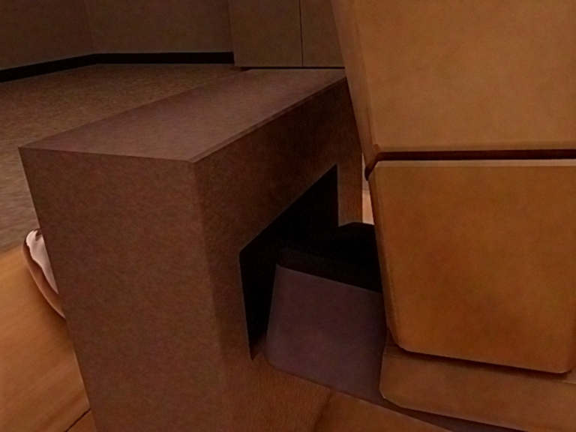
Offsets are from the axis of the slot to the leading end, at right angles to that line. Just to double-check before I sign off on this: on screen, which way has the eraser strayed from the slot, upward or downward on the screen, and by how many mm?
Downward, 7.6 mm
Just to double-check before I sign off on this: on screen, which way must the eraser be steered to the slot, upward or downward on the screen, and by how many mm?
Upward, 7.6 mm
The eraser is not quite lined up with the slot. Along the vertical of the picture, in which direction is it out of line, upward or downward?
Downward
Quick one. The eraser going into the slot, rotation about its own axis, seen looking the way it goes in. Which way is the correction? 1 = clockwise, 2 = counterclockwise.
2
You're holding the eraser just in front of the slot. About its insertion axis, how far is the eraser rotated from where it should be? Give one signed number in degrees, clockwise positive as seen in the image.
+18.0°
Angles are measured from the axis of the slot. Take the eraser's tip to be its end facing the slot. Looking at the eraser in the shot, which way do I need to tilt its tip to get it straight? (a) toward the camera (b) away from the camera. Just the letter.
b
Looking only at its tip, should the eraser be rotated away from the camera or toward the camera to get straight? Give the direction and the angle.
Away from the camera, 1.5°
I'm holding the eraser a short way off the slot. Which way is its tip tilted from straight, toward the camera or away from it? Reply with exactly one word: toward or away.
toward
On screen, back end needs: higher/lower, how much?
Higher, 4.4°
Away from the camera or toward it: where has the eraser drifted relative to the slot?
Away from it
